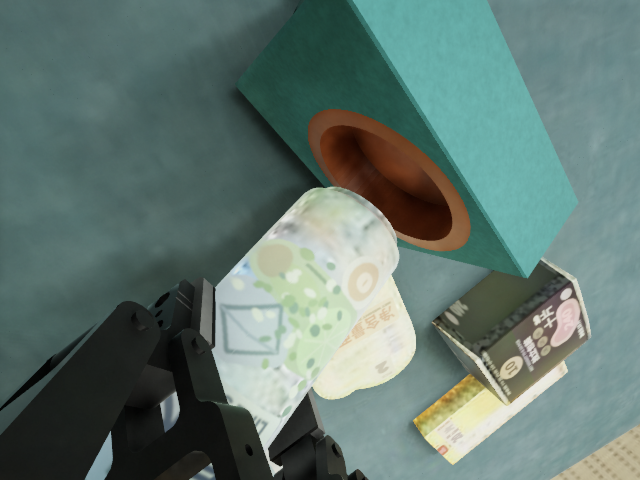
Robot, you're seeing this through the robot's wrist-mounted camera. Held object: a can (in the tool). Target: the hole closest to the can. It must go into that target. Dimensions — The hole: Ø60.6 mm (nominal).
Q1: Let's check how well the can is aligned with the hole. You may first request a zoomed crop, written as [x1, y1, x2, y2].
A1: [180, 90, 570, 480]
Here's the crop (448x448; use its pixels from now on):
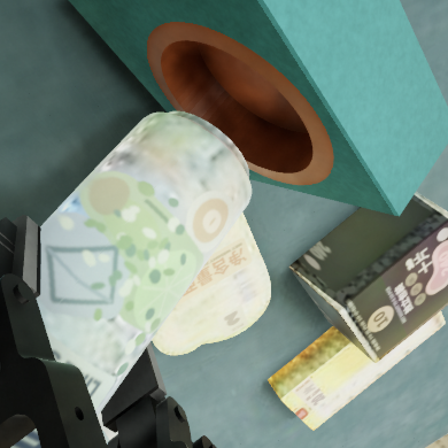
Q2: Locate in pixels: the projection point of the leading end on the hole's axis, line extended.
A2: (220, 125)
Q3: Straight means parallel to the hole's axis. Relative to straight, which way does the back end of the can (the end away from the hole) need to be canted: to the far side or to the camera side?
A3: Far side
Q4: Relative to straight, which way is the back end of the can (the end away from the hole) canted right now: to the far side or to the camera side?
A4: Camera side
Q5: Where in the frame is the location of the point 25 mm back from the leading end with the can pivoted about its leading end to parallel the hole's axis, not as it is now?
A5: (166, 196)
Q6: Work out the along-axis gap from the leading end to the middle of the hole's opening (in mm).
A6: 5.4
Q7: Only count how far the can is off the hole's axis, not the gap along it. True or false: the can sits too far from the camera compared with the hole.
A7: True
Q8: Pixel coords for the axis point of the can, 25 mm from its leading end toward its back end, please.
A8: (167, 194)
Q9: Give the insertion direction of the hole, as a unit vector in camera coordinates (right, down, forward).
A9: [0.63, -0.75, 0.19]
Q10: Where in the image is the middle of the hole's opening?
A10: (230, 113)
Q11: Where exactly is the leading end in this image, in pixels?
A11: (204, 150)
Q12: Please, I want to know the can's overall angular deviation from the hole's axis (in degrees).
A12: 9
